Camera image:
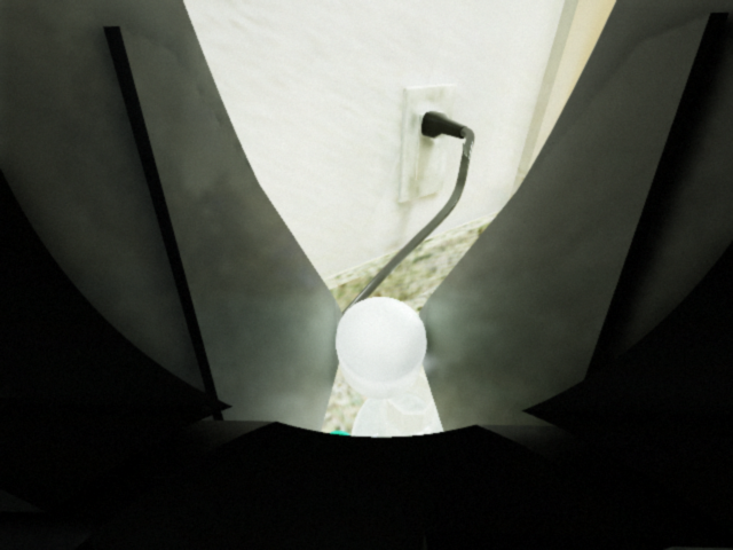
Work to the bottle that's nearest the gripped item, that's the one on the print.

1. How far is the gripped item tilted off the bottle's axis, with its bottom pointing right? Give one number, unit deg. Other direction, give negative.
-2.3
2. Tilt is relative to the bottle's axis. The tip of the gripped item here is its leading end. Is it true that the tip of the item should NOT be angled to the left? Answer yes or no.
yes
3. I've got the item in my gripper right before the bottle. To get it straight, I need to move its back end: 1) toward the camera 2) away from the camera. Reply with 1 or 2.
2
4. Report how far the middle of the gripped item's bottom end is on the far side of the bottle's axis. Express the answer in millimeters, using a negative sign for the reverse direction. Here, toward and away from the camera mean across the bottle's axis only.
-12.1
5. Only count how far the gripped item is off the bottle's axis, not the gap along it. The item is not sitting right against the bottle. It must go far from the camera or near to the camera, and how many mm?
Far from the camera, by 12.1 mm.
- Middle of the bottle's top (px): [410, 391]
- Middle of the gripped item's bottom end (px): [380, 356]
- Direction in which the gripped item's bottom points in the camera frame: [0.02, 0.59, 0.81]
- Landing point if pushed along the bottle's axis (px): [379, 412]
